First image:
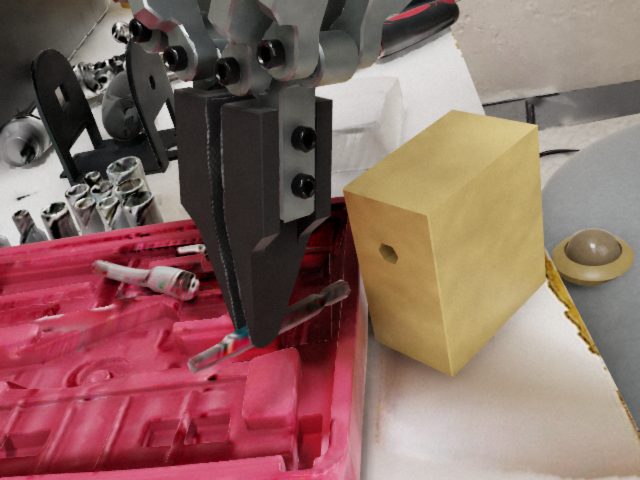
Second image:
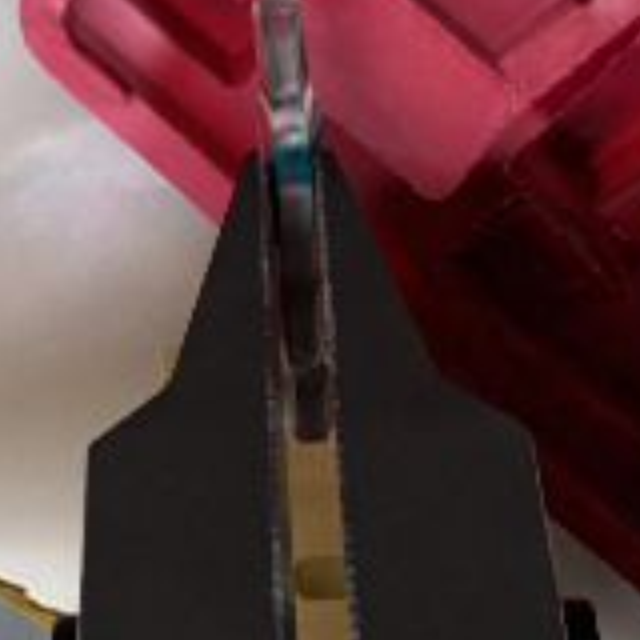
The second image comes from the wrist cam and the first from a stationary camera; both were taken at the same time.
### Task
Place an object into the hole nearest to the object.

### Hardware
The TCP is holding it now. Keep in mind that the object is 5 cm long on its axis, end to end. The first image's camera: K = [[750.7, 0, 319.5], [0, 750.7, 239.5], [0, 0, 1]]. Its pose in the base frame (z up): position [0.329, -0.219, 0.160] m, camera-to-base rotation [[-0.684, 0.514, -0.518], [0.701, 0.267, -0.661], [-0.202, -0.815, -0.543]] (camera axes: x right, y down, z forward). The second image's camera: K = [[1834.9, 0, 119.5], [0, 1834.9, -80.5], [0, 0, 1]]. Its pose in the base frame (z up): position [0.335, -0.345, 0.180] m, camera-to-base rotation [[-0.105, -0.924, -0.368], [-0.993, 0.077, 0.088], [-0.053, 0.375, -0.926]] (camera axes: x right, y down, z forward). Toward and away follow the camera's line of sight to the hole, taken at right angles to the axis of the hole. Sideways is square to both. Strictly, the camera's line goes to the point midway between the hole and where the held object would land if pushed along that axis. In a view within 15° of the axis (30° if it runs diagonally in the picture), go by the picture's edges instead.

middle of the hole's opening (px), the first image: [388, 253]
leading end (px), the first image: [345, 287]
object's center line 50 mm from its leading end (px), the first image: [190, 365]
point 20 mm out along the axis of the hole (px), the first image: [340, 293]
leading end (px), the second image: [311, 427]
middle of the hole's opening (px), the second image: [323, 577]
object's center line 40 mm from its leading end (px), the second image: [291, 96]
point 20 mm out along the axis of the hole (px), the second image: [309, 405]
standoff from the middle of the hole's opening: 18 mm
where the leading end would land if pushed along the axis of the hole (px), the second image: [323, 581]
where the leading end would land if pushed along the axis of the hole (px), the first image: [388, 252]
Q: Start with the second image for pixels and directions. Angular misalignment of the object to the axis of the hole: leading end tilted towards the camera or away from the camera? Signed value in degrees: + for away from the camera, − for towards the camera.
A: 13
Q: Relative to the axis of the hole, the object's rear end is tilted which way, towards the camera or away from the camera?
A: towards
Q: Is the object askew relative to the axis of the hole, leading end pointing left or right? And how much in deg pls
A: left, 1°
